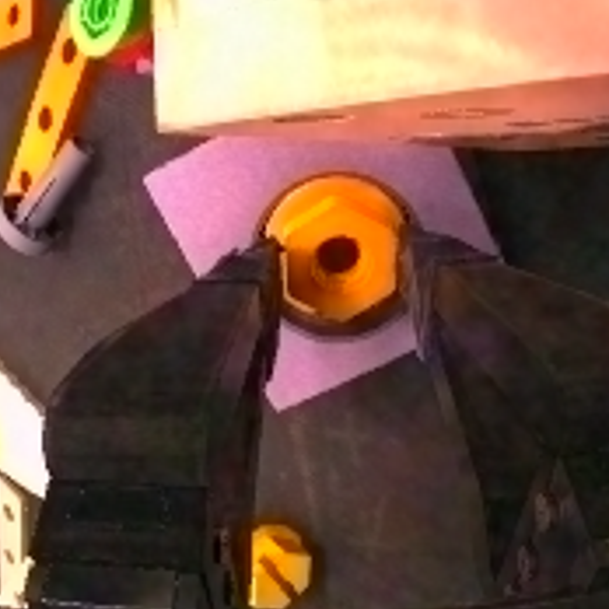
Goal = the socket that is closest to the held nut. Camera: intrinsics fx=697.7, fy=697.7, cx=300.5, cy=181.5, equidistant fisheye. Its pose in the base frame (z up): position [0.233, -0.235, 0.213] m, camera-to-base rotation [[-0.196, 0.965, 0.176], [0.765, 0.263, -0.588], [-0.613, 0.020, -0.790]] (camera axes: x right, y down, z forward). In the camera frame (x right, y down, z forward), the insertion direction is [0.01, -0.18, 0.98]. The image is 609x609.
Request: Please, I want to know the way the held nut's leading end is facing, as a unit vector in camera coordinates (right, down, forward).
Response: [-0.01, -0.20, 0.98]
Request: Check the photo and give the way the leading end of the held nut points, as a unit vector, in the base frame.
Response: [-0.01, -0.64, -0.77]
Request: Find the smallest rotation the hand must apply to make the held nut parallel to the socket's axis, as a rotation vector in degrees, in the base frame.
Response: [1, -1, 0]
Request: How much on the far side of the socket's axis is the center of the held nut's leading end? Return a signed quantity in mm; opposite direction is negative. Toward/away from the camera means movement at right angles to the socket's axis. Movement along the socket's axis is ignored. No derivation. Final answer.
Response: -4.2
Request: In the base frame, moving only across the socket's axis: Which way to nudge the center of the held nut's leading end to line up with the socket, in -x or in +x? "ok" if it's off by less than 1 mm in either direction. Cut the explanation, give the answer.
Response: +x
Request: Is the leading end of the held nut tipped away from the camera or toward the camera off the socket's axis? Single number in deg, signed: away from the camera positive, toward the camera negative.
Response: -1
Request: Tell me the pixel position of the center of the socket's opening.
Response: [339, 260]
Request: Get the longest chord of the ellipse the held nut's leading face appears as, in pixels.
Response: 146 px
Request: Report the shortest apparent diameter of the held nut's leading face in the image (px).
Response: 139 px
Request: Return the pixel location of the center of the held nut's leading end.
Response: [337, 247]
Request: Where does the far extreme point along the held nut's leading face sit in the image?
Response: [347, 314]
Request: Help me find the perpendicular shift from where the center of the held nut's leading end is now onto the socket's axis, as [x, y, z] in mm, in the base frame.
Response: [3.9, 1.1, -0.9]
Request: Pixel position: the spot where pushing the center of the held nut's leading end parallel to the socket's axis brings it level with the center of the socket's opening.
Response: [336, 244]
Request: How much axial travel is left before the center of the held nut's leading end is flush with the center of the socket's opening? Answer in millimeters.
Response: Unclear at this size: about 0 to 6 mm. A closer look would help.
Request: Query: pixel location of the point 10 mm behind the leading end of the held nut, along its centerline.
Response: [339, 260]
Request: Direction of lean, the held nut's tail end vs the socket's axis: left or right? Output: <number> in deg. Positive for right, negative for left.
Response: 1
